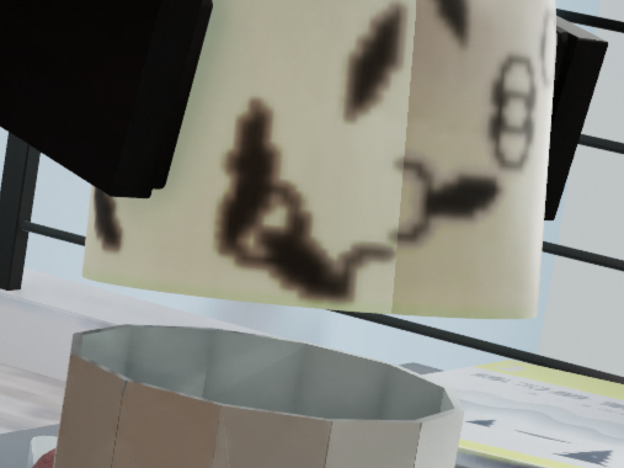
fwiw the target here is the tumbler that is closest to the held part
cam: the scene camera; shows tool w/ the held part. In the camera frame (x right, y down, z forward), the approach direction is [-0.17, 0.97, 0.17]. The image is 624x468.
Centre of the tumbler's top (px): (267, 371)
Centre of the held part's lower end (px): (310, 295)
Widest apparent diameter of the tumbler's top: 397 px
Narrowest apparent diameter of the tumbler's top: 76 px
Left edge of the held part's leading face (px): (82, 275)
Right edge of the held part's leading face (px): (536, 315)
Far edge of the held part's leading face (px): (313, 284)
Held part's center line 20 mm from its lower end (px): (322, 156)
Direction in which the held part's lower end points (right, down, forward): [-0.09, 0.99, 0.07]
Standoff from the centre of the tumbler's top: 1.3 cm
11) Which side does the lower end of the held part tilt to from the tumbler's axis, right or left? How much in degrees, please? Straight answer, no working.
4° right
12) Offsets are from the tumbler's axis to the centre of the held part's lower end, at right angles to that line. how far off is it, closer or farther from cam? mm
closer, 3 mm
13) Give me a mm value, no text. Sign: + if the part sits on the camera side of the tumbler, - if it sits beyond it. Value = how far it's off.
3
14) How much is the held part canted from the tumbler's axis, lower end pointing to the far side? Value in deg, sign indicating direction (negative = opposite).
-7
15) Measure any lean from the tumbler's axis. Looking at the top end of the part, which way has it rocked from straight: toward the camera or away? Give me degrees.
Away from the camera, 7°
